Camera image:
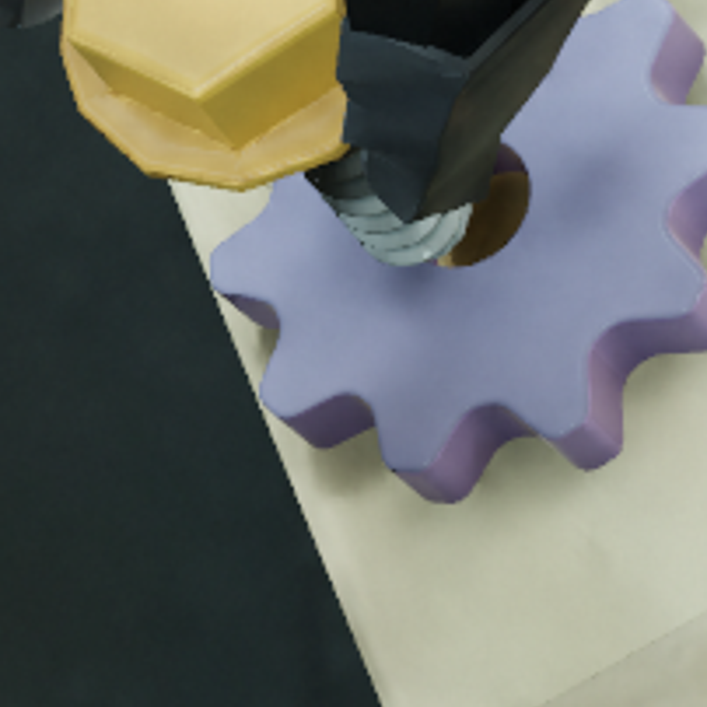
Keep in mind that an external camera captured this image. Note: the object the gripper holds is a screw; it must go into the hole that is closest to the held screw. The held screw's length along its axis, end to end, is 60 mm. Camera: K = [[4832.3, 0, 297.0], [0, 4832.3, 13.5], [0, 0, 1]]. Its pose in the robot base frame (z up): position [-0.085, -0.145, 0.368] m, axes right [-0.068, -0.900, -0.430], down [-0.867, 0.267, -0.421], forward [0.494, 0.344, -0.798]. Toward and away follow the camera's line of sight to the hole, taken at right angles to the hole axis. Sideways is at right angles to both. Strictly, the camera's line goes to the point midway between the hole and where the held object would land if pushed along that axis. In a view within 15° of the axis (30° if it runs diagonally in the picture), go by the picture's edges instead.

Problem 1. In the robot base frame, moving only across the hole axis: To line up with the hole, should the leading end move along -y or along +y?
-y
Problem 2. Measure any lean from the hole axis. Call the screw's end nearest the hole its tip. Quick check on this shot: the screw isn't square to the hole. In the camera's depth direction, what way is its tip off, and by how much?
Away from the camera, 5.5°
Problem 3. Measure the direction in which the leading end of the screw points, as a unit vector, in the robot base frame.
[0.04, 0.11, -0.99]
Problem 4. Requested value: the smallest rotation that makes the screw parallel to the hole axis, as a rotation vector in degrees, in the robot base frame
[-7, 2, 0]
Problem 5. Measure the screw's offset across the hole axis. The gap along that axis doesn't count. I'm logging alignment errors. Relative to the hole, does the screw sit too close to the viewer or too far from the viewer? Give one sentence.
It sits too far from the viewer.
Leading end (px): (416, 212)
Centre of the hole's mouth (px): (464, 201)
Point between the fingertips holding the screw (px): (247, 100)
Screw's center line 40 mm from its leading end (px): (278, 37)
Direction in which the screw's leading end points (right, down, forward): [0.32, 0.42, 0.85]
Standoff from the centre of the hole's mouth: 2.0 mm
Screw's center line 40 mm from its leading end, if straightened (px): (228, 35)
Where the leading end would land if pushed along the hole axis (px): (425, 220)
